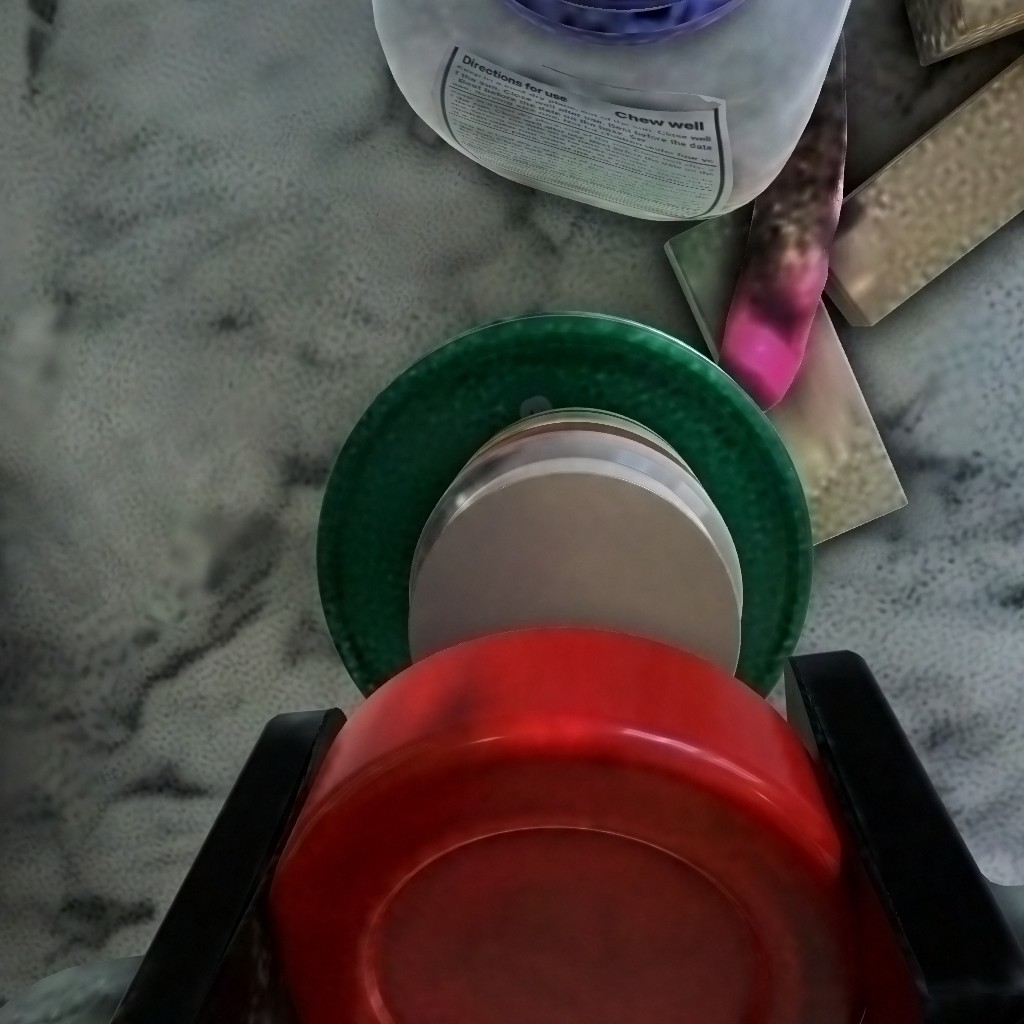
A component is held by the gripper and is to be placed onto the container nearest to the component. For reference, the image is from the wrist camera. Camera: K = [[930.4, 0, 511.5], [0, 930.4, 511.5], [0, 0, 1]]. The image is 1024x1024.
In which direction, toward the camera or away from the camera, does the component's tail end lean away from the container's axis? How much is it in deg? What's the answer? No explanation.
away, 12°

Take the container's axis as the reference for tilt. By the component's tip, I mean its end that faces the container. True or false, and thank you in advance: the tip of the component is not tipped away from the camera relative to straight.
True

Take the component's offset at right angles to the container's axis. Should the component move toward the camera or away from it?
toward

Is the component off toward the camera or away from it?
away

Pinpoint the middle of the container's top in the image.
[572, 636]

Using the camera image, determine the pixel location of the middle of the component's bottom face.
[566, 849]

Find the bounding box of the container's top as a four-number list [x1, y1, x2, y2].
[406, 471, 741, 788]

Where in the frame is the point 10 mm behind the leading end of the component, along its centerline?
[564, 947]

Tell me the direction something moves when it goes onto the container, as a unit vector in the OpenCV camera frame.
[0.08, -0.19, 0.98]

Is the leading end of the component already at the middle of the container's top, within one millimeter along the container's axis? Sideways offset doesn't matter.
no

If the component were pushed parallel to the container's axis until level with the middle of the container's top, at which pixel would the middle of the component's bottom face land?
[571, 695]
